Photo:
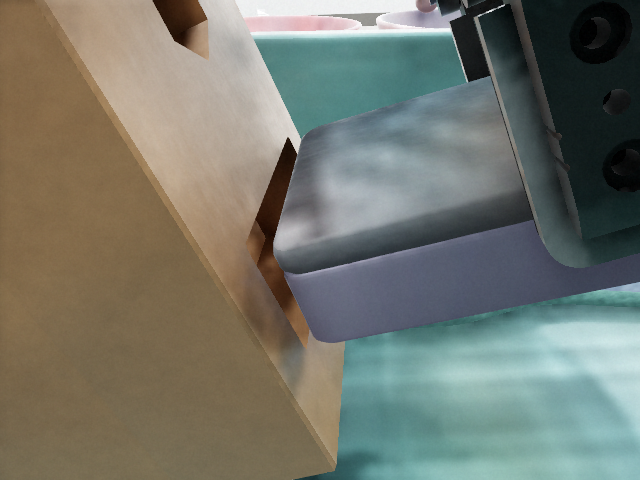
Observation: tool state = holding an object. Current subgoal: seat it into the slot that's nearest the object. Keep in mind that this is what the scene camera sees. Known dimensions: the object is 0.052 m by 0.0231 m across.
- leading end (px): (305, 225)
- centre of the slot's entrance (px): (295, 227)
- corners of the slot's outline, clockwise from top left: (288, 135), (327, 216), (306, 350), (244, 245)
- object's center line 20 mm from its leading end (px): (394, 203)
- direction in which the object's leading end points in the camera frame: [-0.94, 0.23, 0.25]
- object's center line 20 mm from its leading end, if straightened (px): (392, 195)
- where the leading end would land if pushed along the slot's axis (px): (294, 229)
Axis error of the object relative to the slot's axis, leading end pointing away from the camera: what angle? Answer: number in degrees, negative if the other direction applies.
-1
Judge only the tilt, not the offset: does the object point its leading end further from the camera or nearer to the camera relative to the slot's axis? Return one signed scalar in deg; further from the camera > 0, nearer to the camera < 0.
-1
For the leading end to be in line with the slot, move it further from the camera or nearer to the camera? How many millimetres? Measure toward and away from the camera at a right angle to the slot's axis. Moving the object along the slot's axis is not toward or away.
1.7 mm further
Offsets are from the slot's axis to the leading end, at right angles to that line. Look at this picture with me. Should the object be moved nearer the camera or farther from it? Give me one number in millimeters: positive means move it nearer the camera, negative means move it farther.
-1.7 mm
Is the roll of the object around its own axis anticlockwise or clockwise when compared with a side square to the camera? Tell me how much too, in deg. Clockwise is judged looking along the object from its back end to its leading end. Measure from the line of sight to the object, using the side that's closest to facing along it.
30° anticlockwise
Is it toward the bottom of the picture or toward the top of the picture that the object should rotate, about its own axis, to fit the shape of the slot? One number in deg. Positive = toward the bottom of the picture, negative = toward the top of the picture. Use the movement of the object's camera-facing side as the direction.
-3
